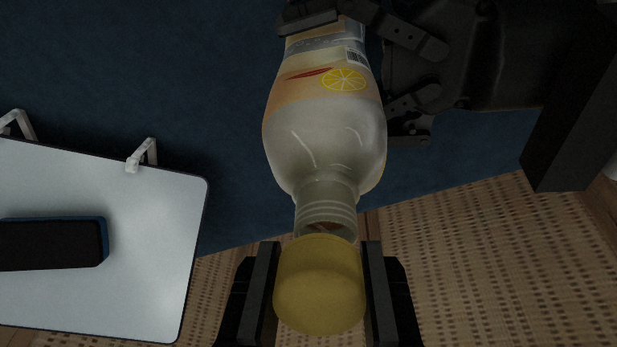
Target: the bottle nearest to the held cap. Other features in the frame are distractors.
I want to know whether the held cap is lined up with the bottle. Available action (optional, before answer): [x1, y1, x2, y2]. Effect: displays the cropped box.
[220, 160, 400, 340]
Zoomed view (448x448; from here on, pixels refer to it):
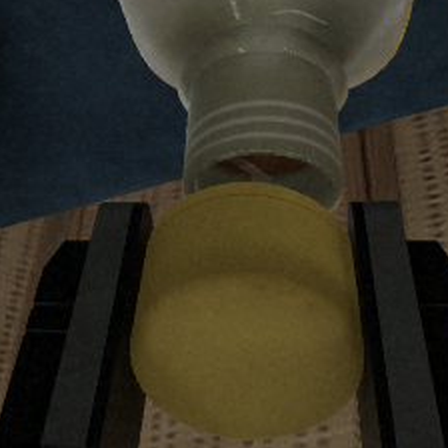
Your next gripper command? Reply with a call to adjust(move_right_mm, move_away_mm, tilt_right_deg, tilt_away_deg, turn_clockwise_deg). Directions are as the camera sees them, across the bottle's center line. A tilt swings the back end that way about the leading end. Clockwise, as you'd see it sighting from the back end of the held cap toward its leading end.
adjust(1.8, 1.8, 1, 19, 0)
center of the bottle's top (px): (262, 194)
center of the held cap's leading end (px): (249, 263)
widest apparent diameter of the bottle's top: 161 px
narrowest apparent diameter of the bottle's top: 85 px
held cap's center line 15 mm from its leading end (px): (246, 345)
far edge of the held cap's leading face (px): (248, 336)
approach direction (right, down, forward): [0.04, -0.74, 0.68]
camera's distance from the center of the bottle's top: 13.0 cm
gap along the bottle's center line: 1.29 cm
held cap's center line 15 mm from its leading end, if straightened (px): (247, 366)
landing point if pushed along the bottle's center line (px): (251, 187)
